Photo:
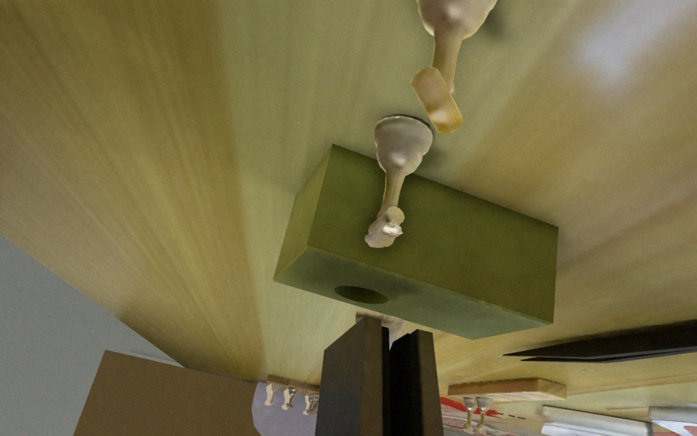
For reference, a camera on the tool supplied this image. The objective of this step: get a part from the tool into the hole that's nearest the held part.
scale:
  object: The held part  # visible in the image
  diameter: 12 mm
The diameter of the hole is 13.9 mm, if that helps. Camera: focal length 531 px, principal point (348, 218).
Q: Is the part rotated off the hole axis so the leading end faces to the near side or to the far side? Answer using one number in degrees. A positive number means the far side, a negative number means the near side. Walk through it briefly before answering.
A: If it were straight, the part would be seen about 77° from end-on
It's seen about 84° from end-on
Its back end leans 84 - 77 = 7° to the far side, so its leading end points to the near side
Final answer: -7

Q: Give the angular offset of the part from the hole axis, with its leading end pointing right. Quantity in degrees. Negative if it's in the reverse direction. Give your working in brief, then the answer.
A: Leading end at (380, 316)
10 mm back along its center line: (373, 357)
If it were straight, that would be at (372, 357)
The difference has a component of 0.7 px right
At about 4.22 px/mm, that's 0.7 / 4.22 = 0.2 mm
Its back end leans asin(0.2 / 10) = 1° that way, so its leading end points left
Final answer: -1

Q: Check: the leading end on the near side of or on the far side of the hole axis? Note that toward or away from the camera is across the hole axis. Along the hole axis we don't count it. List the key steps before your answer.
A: Leading end at (380, 316), hole at (361, 295)
Gap along the axis ≈ 5.0 mm
Pushed straight in, it lands at (383, 296)
Its miss has a component of 3.0 px to the near side
Scale that way ≈ 1.06 px/mm
Offset = 3.0 / 1.06 = 2.8 mm
Final answer: near side
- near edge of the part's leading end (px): (381, 313)
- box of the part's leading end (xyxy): [355, 310, 404, 321]
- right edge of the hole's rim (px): (388, 300)
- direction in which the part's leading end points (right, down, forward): [0.19, -0.94, 0.28]
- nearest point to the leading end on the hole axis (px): (357, 314)
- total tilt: 7°
